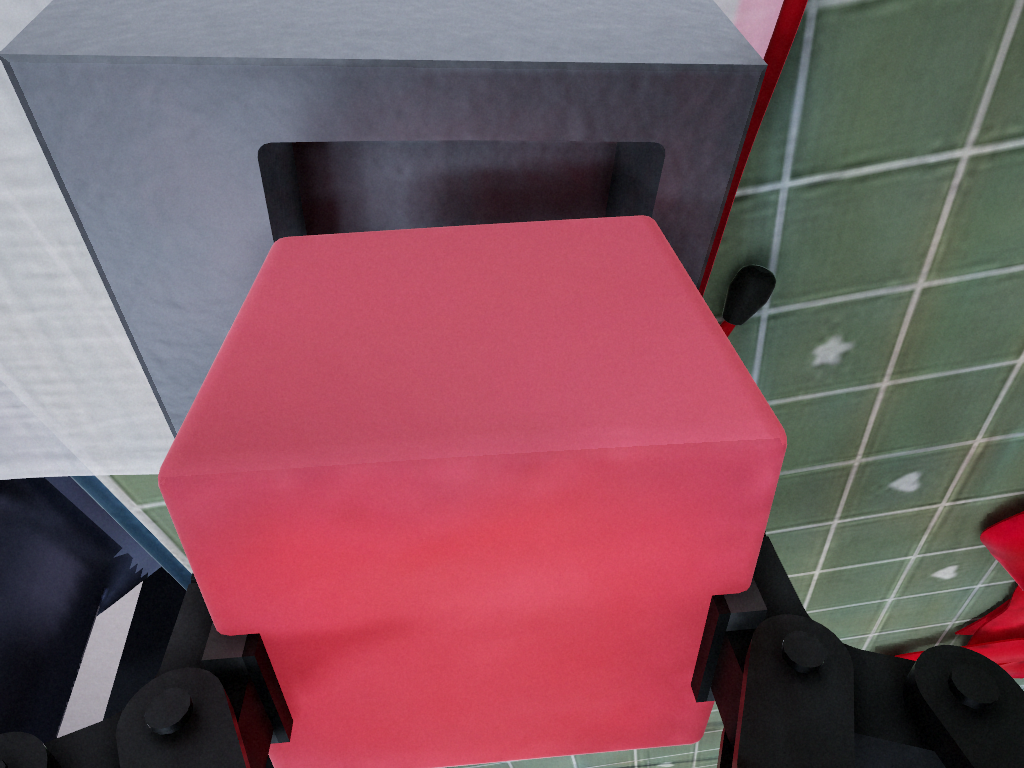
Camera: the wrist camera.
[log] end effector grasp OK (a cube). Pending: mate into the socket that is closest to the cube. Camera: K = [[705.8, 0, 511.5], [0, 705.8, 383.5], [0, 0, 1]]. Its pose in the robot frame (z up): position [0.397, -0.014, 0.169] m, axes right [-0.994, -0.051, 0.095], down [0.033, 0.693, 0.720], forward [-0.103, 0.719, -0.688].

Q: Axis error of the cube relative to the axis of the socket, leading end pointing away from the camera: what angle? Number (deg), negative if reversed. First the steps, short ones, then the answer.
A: Leading end at (471, 373)
50 mm back along its center line: (484, 554)
If it were straight, that would be at (487, 585)
The difference has a component of 26.7 px toward the camera
At about 3.07 px/mm, that's 26.7 / 3.07 = 8.7 mm
Its back end leans asin(8.7 / 50) = 10° that way, so its leading end points away from the camera
=> 10
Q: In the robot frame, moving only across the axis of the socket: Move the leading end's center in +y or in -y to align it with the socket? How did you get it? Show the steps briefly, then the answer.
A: Move right ≈ -0.2 mm, along [-1.00, -0.06, 0.00]
Move away from the camera ≈ -6.7 mm, along [-0.06, 1.00, 0.00]
y: -0.2 × -0.06 + -6.7 × 1.0 = -6.7 mm
=> -y
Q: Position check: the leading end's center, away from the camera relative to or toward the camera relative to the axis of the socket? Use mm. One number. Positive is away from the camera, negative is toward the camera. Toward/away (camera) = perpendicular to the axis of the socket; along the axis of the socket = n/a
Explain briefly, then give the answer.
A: Leading end at (471, 373), socket at (464, 299)
Gap along the axis ≈ 16.7 mm
Pushed straight in, it lands at (467, 321)
Its miss has a component of 22.6 px away from the camera
Scale that way ≈ 3.36 px/mm
Offset = 22.6 / 3.36 = 6.7 mm
=> 6.7
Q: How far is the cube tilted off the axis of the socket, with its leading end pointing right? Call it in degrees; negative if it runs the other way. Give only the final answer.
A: 0
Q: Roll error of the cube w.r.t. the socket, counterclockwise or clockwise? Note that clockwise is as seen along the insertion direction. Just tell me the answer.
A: counterclockwise
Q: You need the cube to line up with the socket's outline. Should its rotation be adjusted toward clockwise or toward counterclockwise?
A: It should be adjusted toward clockwise.
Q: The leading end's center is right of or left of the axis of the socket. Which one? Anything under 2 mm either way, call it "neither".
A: neither
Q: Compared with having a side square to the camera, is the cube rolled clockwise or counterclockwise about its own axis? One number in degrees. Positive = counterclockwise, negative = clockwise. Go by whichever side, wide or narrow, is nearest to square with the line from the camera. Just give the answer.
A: -1
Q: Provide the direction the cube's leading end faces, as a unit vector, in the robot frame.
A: [-0.01, 0.17, -0.98]
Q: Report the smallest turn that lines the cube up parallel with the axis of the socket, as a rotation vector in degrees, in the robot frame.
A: [-10, -1, 0]
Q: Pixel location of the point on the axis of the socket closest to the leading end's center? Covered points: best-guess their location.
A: (468, 350)
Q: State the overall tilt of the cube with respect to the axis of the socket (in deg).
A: 10°
